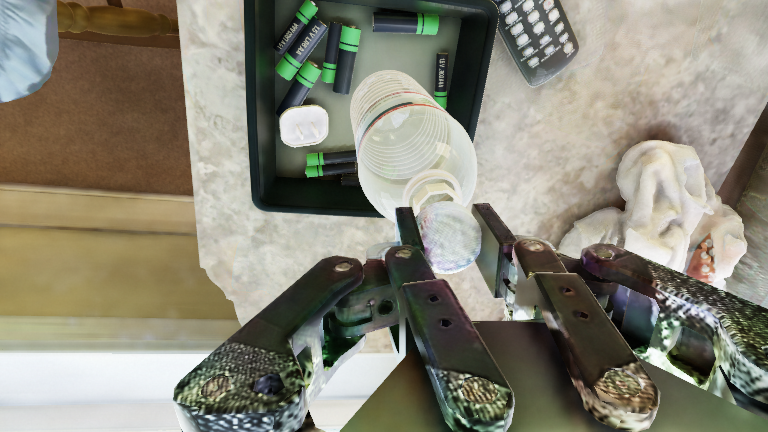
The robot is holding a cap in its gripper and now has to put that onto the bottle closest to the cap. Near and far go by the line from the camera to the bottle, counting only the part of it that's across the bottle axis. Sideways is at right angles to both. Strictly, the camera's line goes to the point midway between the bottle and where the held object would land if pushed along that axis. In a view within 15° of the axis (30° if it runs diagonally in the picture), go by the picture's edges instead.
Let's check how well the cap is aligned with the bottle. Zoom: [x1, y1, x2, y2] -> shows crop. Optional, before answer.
[370, 150, 510, 290]
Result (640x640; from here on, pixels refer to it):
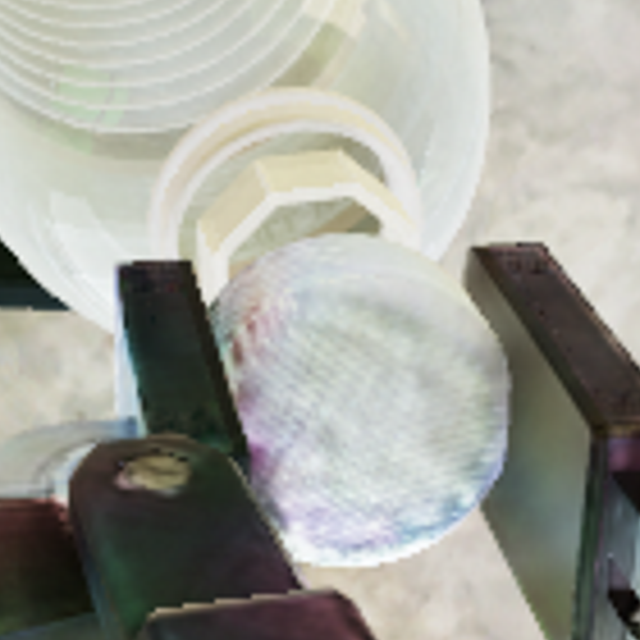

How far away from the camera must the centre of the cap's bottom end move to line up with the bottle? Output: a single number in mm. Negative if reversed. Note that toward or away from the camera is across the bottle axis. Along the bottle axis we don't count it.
2

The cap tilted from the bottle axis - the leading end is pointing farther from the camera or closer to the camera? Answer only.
farther

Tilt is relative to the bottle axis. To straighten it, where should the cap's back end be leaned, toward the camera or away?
It should be leaned away from the camera.
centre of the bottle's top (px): (315, 281)
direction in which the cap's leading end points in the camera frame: [-0.06, -0.33, 0.94]
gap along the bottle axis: 20 mm
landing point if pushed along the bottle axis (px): (284, 274)
